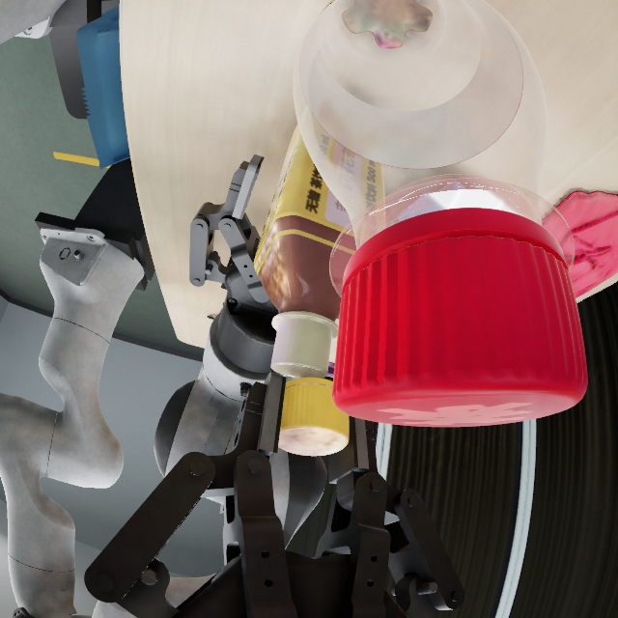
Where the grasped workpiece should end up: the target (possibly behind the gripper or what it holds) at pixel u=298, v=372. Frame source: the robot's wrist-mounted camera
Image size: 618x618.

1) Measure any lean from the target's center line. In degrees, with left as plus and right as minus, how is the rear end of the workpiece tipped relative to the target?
-3°
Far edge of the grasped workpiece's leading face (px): (309, 414)
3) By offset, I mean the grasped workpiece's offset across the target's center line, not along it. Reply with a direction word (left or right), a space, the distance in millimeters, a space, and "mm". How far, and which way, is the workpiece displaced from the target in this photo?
right 7.7 mm
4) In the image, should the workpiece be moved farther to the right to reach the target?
No
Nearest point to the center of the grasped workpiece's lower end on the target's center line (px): (295, 394)
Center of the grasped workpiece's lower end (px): (312, 397)
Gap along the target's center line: 10.0 mm
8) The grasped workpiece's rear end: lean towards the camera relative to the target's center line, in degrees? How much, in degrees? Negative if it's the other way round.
23
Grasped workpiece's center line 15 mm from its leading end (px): (310, 427)
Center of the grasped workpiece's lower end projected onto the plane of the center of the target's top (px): (315, 376)
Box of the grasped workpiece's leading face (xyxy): [276, 377, 348, 414]
